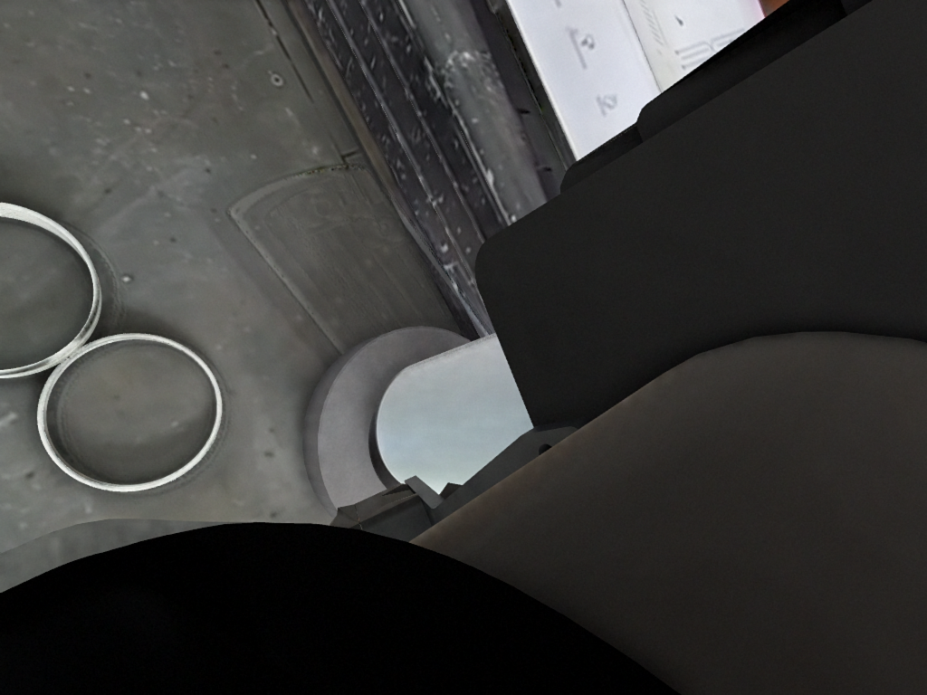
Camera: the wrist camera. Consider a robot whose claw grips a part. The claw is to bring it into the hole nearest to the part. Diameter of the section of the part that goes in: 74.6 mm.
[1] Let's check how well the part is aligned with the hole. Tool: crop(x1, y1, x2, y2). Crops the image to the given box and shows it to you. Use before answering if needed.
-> crop(290, 290, 600, 600)
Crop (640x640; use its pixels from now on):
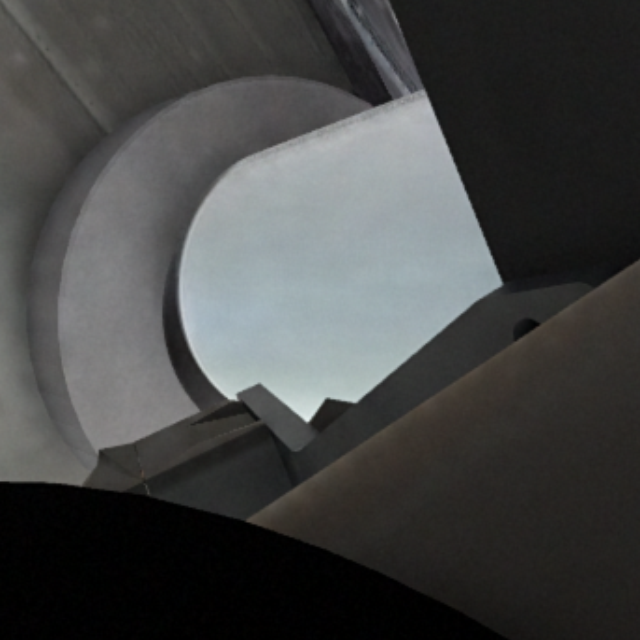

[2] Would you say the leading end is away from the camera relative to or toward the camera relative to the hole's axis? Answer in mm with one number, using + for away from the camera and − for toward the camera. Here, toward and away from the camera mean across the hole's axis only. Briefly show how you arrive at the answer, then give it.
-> Leading end at [298, 281], hole at [288, 304]
Gap along the axis ≈ 7.9 mm
Pushed straight in, it lands at [284, 281]
Its miss has a component of 4.7 px toward the camera
Scale that way ≈ 3.16 px/mm
Offset = 4.7 / 3.16 = 1.5 mm
So: -1.5

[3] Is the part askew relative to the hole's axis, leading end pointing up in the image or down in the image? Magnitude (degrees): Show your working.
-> Leading end at [298, 281]
50 mm back along its center line: [398, 265]
If it were straight, that would be at [398, 283]
The difference has a component of 18.2 px up in the image
At about 4.24 px/mm, that's 18.2 / 4.24 = 4.3 mm
Its rear end leans asin(4.3 / 50) = 5° that way, so its leading end points down in the image
So: Down, 5°
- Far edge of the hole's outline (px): [401, 308]
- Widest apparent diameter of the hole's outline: 273 px
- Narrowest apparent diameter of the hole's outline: 236 px
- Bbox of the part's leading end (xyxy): [172, 148, 409, 421]
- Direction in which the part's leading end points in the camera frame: [-0.52, 0.20, 0.83]
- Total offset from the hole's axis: 6.6 mm
